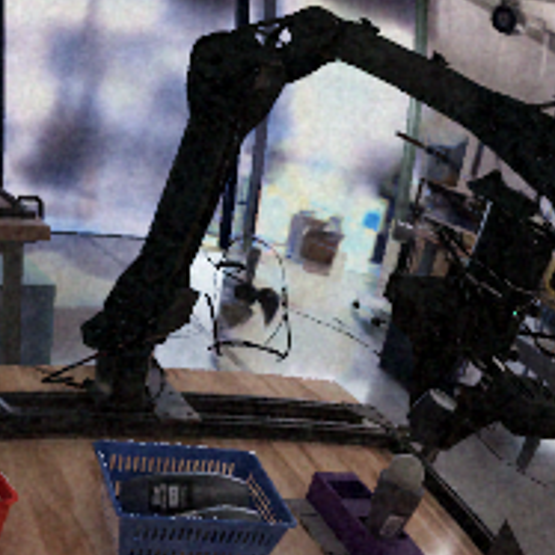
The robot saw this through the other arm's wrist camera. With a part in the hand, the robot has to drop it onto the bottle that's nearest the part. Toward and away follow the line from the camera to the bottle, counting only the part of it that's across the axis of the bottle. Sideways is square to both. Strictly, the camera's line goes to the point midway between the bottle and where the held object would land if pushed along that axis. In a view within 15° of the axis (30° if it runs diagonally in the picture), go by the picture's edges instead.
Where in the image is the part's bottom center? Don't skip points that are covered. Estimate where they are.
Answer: (428,429)
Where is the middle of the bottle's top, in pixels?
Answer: (412,457)
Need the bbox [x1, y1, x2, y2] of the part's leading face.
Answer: [406, 411, 450, 447]
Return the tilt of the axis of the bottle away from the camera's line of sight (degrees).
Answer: 68 degrees
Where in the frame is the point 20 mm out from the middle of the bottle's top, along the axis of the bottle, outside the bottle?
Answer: (420,437)
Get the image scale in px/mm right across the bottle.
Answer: 1.1
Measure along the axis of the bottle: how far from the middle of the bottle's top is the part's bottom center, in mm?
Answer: Hard to tell at this size: probably 5 to 70 mm. A closer look would help.
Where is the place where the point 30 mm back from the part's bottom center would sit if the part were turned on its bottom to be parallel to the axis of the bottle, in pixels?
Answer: (440,398)
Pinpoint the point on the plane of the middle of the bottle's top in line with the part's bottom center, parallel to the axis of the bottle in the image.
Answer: (416,459)
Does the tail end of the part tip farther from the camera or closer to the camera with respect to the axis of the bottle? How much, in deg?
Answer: Closer, 5 degrees
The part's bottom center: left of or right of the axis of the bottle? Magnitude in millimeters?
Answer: Hard to tell from this view: somewhere between 5.0 mm left and 6.0 mm right. A closer look or another angle would help.
